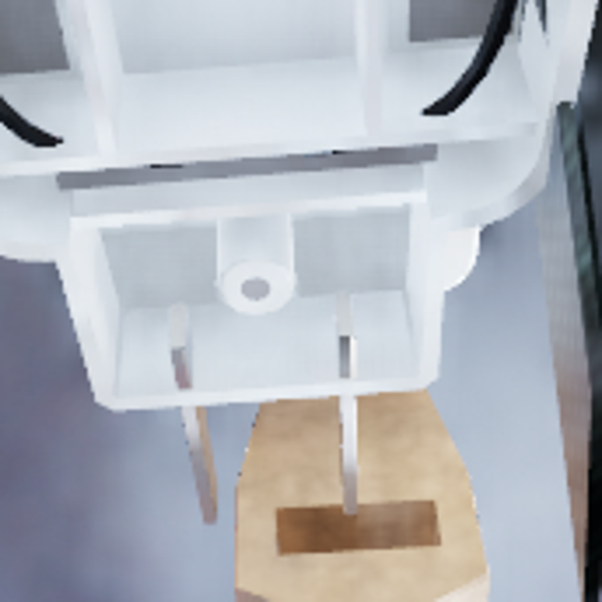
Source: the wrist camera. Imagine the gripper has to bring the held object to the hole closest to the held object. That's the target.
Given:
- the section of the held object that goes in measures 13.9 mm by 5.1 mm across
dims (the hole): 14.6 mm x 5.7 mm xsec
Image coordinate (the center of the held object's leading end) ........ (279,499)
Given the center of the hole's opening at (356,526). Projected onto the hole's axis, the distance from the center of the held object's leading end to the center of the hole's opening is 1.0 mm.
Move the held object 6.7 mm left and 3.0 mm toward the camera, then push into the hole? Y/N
No. That move goes the wrong way. Tilt the held object's tail end 7 degrees away from the camera, pivoting on its leading end. Move the held object 6.7 mm right and 3.0 mm toward the camera. Then push it straight in.

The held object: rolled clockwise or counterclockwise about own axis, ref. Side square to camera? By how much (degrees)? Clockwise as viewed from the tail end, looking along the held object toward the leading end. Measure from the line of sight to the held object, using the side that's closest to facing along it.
3 degrees clockwise

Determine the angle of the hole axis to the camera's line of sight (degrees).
43

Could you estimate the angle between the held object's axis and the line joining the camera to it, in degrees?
38

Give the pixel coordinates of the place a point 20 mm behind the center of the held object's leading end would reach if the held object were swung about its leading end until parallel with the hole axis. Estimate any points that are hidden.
(264,321)

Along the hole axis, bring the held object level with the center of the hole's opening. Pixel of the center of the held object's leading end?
(280,506)
